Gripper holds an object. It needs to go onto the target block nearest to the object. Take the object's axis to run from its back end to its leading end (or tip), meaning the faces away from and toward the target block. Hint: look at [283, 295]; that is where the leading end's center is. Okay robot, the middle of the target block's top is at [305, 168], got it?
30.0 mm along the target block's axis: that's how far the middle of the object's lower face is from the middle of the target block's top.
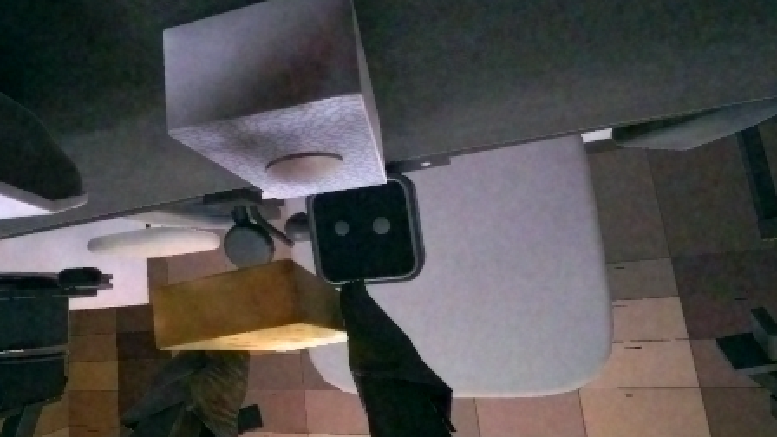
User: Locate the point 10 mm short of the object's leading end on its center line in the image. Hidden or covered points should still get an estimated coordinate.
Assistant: [289, 339]
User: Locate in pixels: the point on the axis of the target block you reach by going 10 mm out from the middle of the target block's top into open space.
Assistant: [309, 208]
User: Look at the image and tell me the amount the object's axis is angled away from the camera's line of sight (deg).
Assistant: 81
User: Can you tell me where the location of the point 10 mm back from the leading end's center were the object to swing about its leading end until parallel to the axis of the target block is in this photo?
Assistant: [286, 339]
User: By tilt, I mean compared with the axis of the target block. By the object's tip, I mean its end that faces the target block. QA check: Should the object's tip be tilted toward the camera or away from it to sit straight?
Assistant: The tip should be tilted 8° toward the camera.
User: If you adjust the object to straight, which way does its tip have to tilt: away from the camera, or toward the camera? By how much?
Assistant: Toward the camera, 8 degrees
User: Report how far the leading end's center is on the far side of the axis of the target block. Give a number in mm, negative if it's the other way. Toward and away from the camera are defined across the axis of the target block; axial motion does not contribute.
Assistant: +0.4
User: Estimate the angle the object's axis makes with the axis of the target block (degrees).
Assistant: 9
